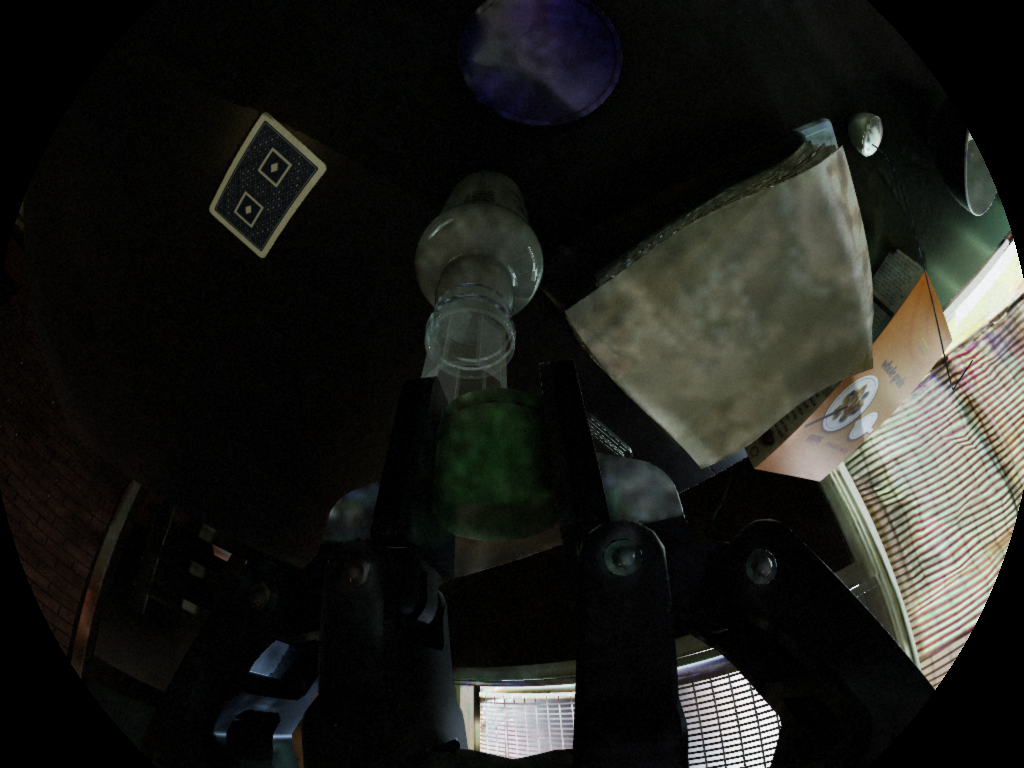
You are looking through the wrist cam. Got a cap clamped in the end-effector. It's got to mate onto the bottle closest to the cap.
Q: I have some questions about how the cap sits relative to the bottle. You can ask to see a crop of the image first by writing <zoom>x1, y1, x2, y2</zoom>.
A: <zoom>420, 290, 650, 520</zoom>
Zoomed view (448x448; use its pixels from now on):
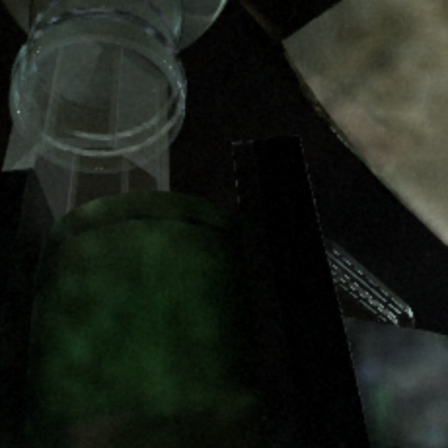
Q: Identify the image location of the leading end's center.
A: [149, 263]
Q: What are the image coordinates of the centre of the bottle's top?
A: [86, 202]
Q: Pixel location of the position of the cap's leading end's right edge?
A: [257, 265]
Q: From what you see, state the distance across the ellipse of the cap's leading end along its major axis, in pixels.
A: 220
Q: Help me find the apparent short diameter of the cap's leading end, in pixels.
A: 132
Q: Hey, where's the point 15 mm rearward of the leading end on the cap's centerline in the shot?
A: [151, 381]
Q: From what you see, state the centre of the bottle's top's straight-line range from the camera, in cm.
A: 8.2 cm
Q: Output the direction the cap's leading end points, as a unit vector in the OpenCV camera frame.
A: [-0.04, -0.73, 0.68]
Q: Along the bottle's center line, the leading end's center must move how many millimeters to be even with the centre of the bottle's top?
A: 6.2 mm
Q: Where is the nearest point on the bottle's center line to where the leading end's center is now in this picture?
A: [83, 241]
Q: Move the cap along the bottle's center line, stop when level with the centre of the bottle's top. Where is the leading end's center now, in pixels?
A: [149, 223]
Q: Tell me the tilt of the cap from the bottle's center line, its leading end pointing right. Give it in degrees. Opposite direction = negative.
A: -1.1
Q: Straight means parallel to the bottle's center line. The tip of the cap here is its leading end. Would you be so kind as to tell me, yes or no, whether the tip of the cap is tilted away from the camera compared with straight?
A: No
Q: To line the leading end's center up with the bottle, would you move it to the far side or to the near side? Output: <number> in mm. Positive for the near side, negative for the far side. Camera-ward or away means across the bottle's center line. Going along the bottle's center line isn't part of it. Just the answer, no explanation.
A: 3.2
